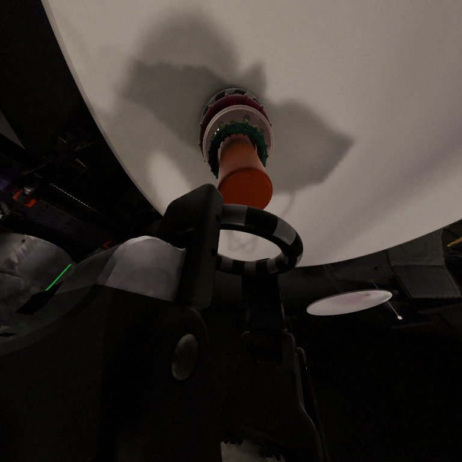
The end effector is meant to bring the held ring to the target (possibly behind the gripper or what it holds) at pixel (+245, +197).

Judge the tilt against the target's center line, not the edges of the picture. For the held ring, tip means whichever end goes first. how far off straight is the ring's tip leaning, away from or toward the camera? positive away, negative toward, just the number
-8°
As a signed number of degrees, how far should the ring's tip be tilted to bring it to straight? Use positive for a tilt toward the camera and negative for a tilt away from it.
-8°
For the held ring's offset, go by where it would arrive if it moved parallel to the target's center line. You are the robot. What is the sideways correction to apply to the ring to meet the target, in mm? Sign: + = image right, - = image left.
+7.7 mm
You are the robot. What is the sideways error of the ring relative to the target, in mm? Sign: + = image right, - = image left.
-7.7 mm
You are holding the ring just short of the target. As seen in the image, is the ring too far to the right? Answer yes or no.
No
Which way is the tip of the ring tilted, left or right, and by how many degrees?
Right, 14 degrees
